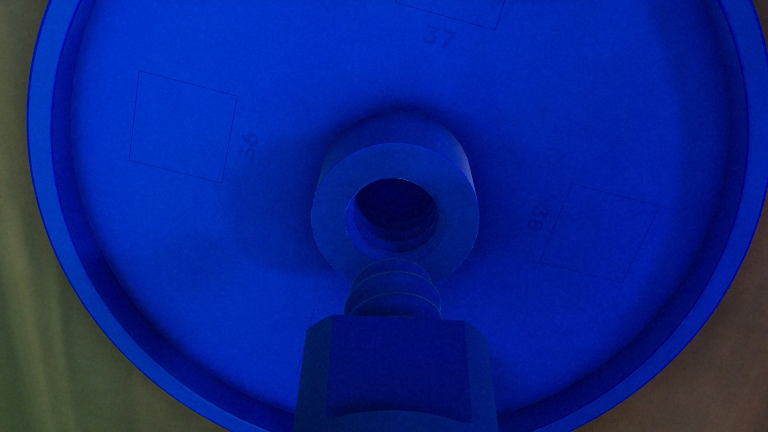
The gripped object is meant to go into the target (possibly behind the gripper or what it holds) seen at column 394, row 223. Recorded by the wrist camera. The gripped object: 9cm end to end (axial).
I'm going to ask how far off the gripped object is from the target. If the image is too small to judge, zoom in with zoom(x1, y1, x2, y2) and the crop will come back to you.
zoom(190, 82, 540, 432)
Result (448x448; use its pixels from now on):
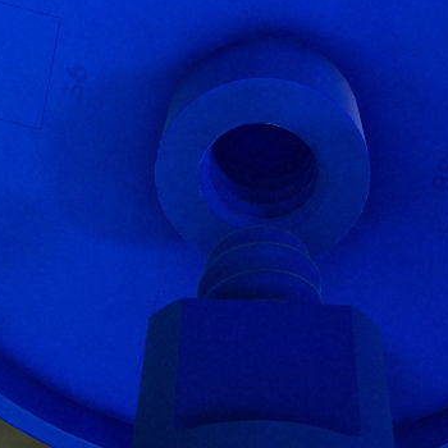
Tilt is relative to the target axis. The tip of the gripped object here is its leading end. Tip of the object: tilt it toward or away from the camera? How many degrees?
Away, 14°
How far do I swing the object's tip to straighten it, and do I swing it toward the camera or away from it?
14°, away from the camera
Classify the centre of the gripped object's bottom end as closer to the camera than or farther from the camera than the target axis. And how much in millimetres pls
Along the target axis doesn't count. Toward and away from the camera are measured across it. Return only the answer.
farther, 5 mm
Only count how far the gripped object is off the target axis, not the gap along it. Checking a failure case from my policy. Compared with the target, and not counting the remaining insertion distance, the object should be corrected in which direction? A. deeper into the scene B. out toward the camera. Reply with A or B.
B
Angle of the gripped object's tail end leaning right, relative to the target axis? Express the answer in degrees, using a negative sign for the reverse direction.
1
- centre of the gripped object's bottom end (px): (260, 255)
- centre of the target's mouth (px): (261, 180)
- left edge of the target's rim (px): (197, 179)
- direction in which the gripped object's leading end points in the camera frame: [0.01, -0.65, 0.76]
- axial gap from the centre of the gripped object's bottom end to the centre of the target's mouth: 21 mm
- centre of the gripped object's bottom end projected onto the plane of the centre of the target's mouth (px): (261, 200)
